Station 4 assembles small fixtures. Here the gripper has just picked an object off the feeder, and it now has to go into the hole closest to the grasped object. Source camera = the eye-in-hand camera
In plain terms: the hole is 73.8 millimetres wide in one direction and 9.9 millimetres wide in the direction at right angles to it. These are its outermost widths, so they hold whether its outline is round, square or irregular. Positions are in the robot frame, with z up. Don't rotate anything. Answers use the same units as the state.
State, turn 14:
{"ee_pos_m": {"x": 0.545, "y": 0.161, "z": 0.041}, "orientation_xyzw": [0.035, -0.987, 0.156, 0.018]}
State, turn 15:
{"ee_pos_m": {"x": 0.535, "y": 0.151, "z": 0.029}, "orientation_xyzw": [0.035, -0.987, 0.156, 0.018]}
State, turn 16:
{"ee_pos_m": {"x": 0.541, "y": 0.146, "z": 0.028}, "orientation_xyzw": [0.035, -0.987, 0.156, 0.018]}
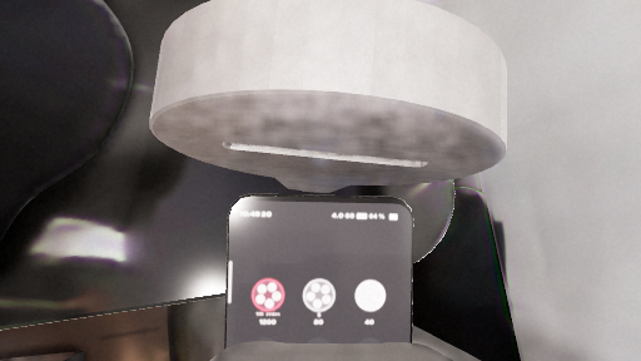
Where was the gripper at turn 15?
{"x": 0.535, "y": 0.151, "z": 0.029}
